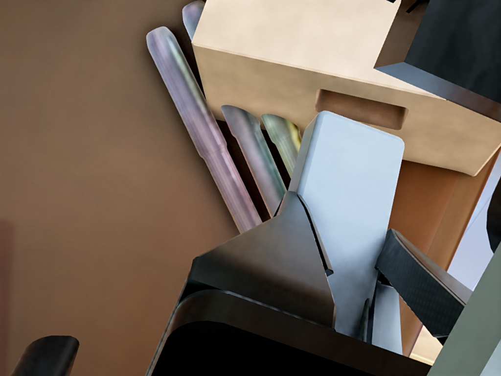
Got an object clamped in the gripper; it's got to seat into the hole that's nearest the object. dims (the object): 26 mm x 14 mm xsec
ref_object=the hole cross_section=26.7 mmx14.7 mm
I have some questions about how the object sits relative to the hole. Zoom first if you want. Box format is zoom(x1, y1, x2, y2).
zoom(211, 10, 501, 300)
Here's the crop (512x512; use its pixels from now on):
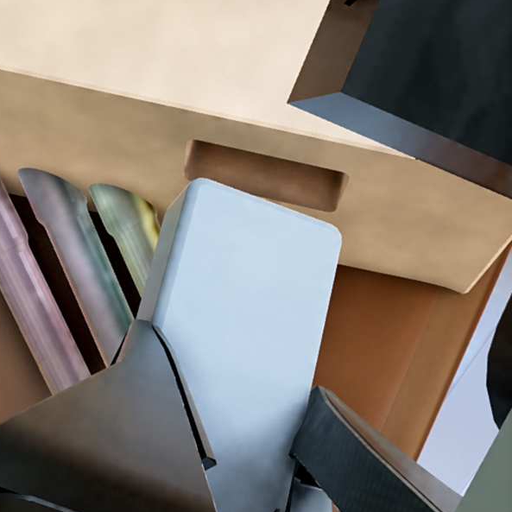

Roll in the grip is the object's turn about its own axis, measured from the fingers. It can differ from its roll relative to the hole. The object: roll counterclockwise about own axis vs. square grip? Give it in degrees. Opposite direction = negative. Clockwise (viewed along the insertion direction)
0

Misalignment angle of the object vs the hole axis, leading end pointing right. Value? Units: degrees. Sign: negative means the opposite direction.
0

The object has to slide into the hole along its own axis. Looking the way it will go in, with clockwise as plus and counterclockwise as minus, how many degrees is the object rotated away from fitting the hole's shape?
+16°

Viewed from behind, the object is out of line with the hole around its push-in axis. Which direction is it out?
Clockwise

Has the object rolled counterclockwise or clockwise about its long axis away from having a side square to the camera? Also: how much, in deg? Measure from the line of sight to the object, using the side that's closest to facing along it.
Clockwise, 17°

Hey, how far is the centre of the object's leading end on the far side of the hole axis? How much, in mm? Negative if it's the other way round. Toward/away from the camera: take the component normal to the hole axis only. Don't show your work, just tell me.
-4.6

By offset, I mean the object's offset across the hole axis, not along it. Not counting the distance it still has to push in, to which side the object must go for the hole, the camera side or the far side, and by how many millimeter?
To the far side, 4.6 mm.

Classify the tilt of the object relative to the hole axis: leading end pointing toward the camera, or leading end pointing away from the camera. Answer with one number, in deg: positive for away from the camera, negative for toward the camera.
0

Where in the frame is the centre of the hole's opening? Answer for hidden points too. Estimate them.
[262, 176]

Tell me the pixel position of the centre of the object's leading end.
[254, 214]

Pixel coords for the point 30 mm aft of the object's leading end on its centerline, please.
[211, 389]

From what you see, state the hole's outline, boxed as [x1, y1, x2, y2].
[182, 137, 351, 213]

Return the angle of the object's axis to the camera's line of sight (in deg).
64°

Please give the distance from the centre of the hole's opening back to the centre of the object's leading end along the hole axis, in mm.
9.4 mm

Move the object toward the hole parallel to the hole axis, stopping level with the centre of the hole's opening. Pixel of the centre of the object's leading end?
[267, 163]

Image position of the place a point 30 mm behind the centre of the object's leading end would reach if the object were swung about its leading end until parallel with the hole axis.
[210, 389]

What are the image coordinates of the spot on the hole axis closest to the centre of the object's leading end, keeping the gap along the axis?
[250, 226]
